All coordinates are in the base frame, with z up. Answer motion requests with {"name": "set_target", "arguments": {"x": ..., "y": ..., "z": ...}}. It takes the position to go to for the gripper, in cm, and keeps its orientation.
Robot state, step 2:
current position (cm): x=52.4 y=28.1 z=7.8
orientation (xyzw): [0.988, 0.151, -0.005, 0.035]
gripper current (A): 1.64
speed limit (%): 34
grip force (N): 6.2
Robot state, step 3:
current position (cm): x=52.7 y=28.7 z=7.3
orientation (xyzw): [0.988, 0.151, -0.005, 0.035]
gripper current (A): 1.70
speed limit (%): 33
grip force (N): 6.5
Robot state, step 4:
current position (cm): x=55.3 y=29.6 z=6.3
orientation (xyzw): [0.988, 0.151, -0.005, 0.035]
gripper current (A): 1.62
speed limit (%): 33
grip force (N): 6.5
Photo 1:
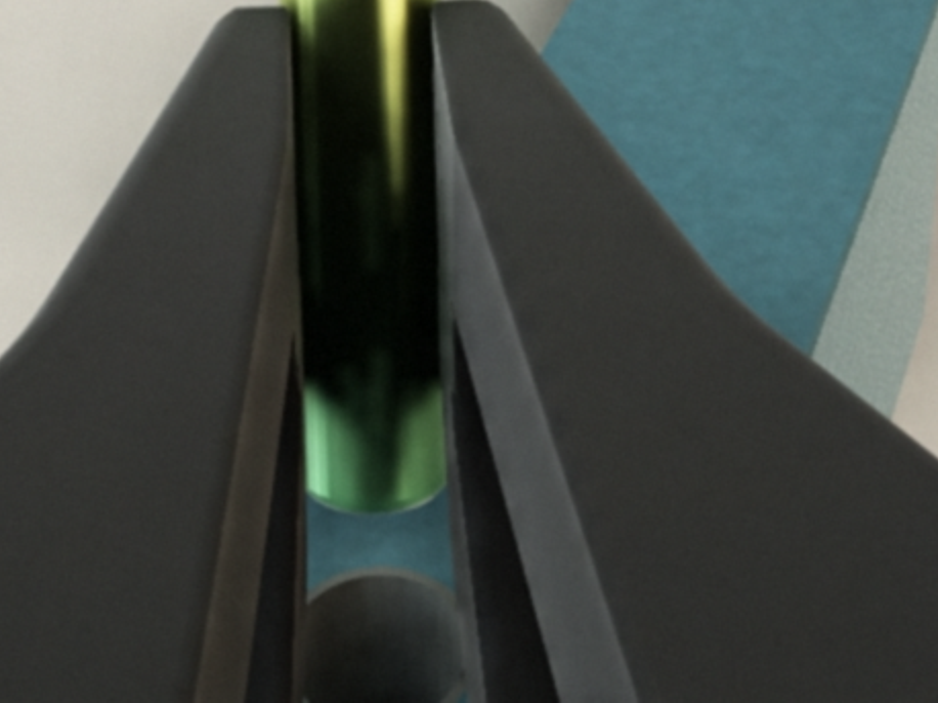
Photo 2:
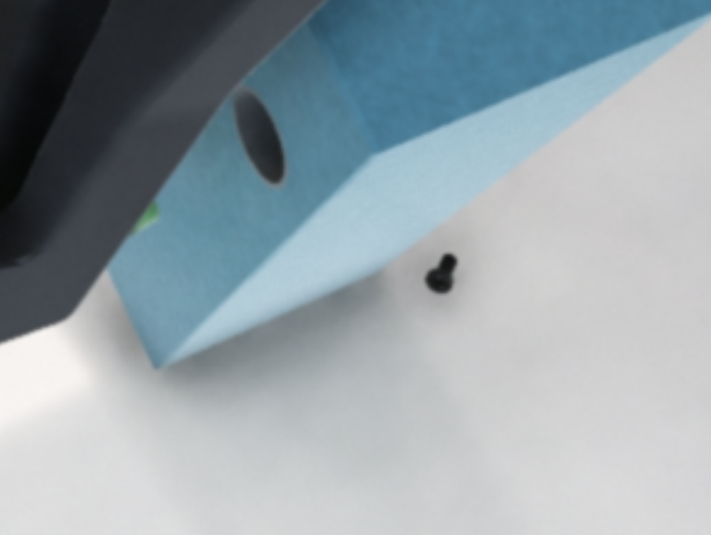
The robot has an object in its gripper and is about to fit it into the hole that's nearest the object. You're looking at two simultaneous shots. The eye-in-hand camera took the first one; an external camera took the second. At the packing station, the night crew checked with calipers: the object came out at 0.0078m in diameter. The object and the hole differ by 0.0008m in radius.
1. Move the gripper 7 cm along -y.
{"name": "set_target", "arguments": {"x": 55.3, "y": 22.6, "z": 6.3}}
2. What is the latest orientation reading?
[0.988, 0.151, -0.005, 0.035]
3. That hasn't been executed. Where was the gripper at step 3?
x=52.7 y=28.7 z=7.3
